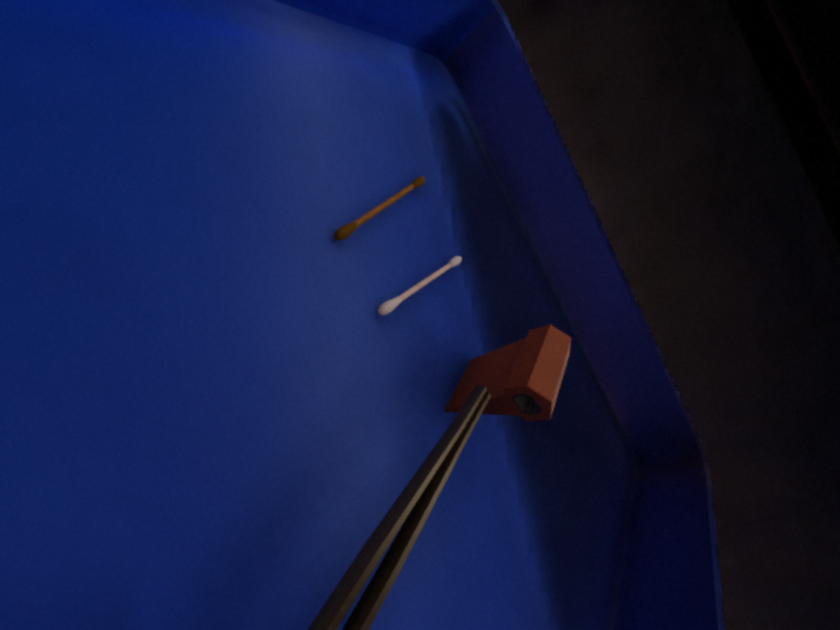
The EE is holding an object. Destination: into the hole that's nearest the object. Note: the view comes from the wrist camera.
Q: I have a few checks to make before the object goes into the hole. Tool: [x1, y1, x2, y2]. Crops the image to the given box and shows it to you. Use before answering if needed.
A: [400, 310, 590, 500]
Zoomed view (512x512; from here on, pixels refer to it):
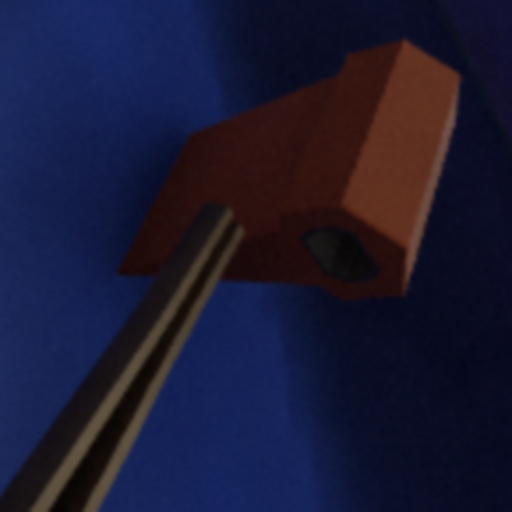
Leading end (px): [222, 220]
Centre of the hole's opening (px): [340, 254]
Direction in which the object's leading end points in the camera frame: [0.54, -0.55, 0.64]
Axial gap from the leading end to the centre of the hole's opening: 6.0 mm
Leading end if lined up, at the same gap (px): [327, 290]
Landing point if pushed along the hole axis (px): [238, 187]
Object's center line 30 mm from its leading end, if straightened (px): [121, 424]
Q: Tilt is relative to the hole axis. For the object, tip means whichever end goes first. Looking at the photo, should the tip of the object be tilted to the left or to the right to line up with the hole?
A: To the left.
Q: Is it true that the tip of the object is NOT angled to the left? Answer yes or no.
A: yes
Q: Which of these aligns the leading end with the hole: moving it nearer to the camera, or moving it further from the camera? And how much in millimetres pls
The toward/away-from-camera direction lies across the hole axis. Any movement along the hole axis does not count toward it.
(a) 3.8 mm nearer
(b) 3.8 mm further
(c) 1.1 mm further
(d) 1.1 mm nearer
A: b
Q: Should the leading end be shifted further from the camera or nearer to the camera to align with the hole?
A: Further
